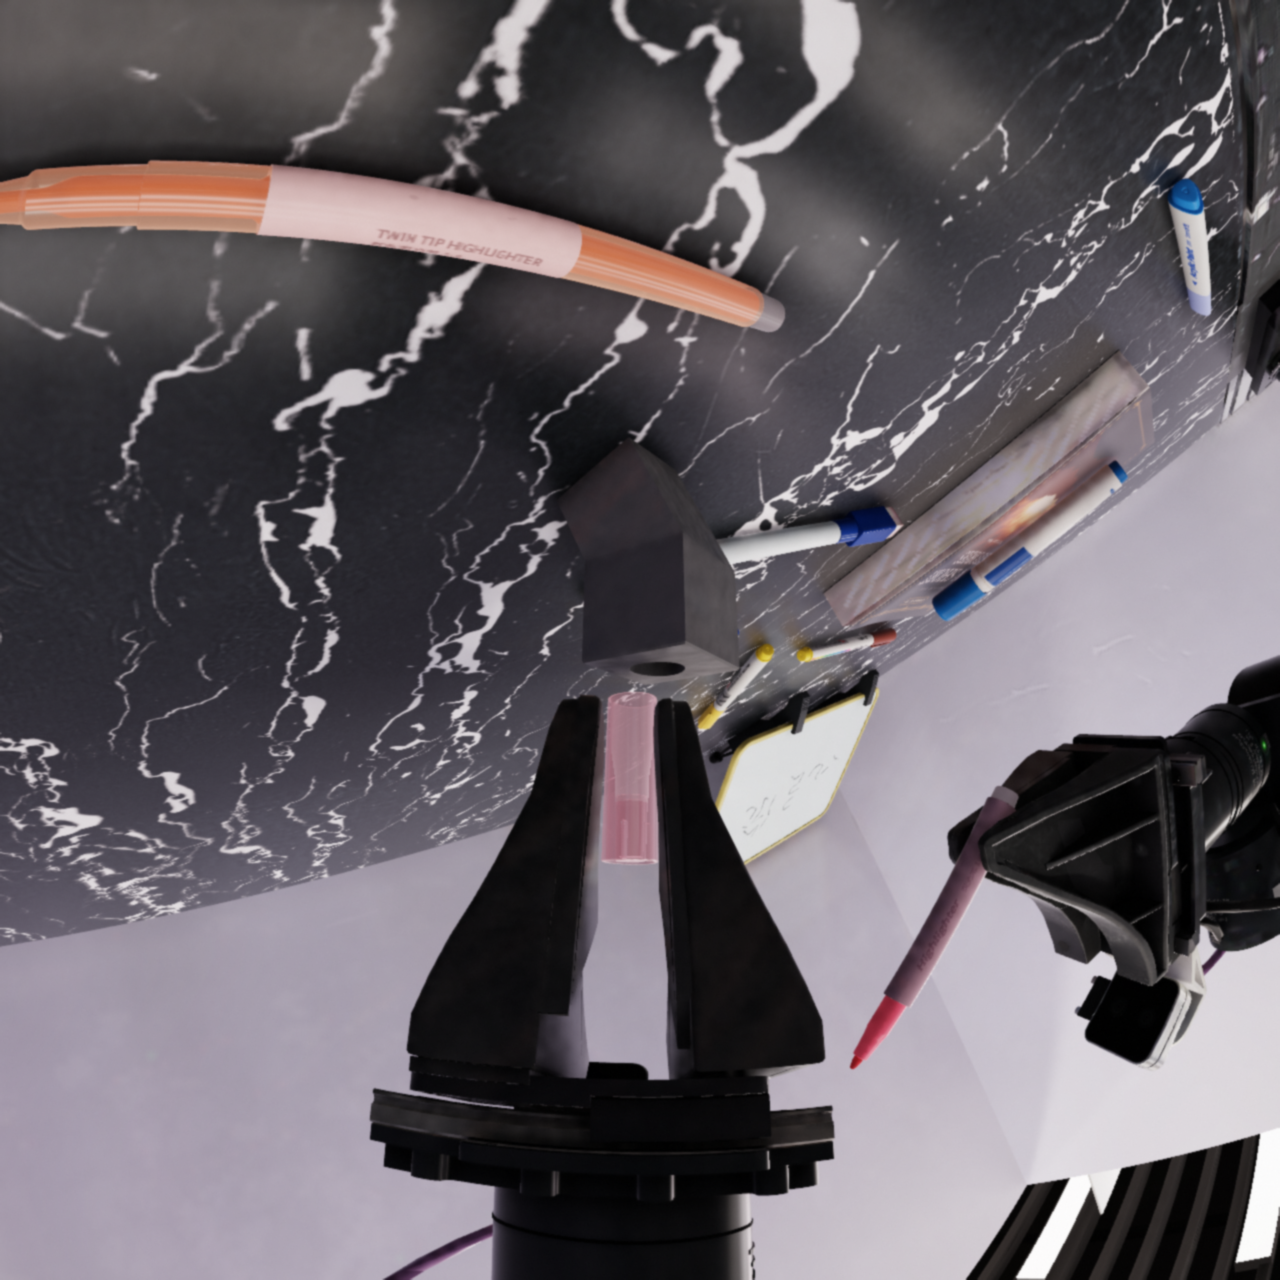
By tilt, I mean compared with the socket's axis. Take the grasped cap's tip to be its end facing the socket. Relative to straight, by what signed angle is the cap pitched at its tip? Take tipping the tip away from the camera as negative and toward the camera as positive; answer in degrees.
-7°
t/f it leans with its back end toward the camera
true
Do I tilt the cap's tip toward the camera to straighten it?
Yes.
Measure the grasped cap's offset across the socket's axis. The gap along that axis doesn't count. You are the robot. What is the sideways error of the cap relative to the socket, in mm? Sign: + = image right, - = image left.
-5.9 mm
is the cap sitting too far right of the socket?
no
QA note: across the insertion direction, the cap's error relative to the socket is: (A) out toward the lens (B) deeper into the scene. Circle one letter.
A
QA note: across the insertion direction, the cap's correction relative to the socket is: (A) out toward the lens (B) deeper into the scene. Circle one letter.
B
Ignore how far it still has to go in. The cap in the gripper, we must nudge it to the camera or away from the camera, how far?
Away from the camera, 1.8 mm.
